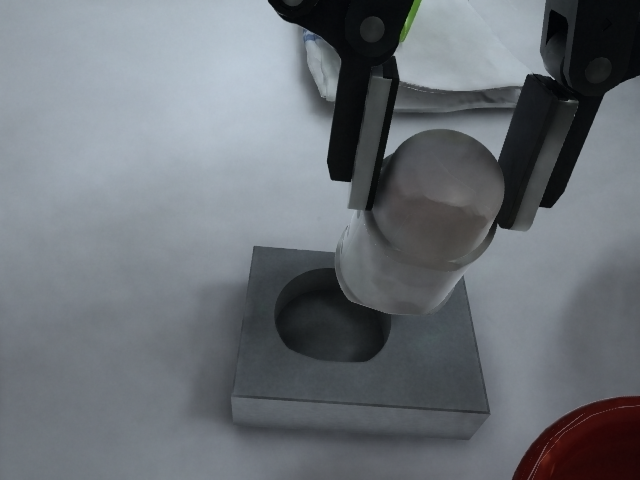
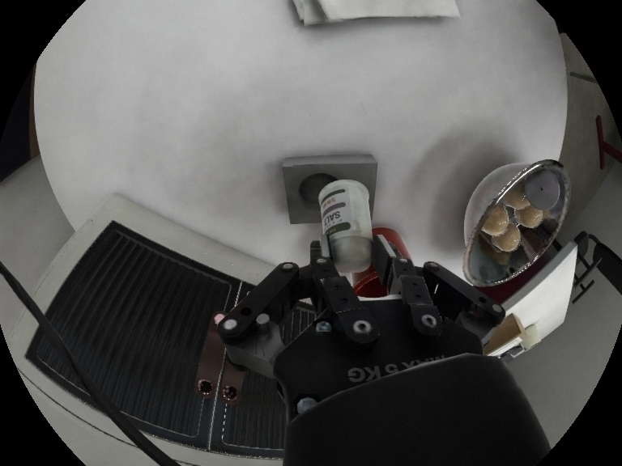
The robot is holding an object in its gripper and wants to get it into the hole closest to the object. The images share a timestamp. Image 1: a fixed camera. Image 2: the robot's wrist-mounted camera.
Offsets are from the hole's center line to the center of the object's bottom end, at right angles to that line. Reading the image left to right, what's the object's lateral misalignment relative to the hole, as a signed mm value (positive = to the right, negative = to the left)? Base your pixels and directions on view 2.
+21 mm
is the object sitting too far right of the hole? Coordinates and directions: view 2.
yes
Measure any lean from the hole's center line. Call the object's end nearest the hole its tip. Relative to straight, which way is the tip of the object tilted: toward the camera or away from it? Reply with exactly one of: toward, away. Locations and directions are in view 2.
toward
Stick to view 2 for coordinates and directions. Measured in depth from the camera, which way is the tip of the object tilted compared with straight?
Toward the camera
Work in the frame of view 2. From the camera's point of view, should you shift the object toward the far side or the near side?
The far side
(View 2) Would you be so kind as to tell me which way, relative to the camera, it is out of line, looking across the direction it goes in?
Toward the camera
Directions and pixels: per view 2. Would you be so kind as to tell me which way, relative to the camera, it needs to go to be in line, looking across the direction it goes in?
Away from the camera
